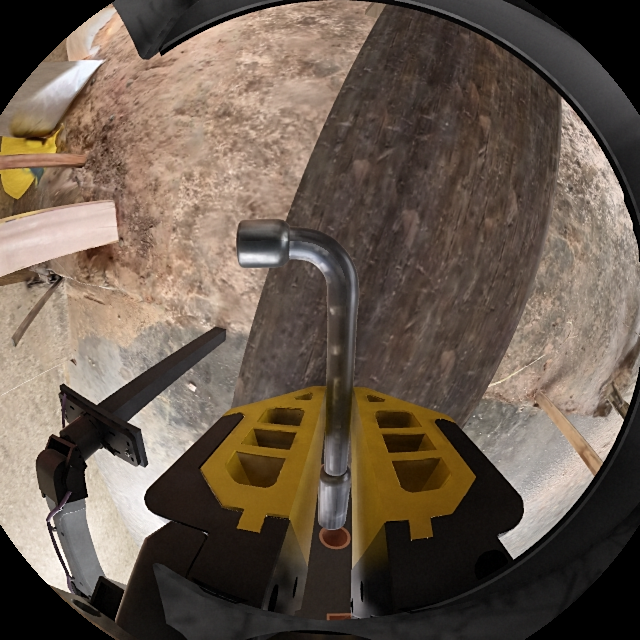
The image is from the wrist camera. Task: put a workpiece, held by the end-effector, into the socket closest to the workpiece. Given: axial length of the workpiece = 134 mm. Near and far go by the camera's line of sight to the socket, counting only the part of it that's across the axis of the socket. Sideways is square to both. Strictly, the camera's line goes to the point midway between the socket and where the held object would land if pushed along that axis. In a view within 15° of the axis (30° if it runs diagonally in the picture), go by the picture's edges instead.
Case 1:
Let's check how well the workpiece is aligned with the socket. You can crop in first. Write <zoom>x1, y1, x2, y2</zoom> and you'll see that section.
<zoom>240, 420, 400, 580</zoom>
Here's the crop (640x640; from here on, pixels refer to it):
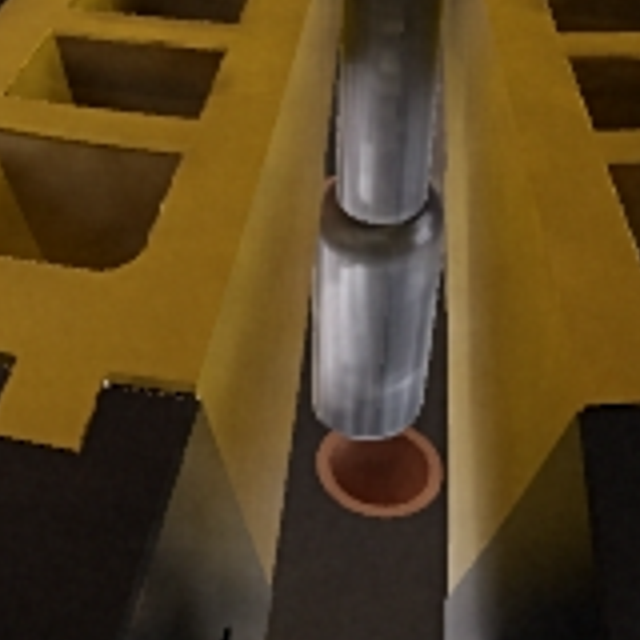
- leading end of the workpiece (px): x=367, y=401
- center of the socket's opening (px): x=380, y=466
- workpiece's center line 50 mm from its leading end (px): x=377, y=121
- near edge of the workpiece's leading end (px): x=345, y=440
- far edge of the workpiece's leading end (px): x=387, y=363
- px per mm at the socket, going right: 6.4
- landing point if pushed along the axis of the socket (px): x=312, y=507

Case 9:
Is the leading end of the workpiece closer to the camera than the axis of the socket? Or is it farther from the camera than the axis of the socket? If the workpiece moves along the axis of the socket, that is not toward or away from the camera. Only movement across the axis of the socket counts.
closer

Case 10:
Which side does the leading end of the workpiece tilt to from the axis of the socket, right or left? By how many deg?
right, 12°

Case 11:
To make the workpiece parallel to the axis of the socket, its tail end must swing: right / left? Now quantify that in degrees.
right, 12°

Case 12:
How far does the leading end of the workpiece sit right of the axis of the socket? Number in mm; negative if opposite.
-6
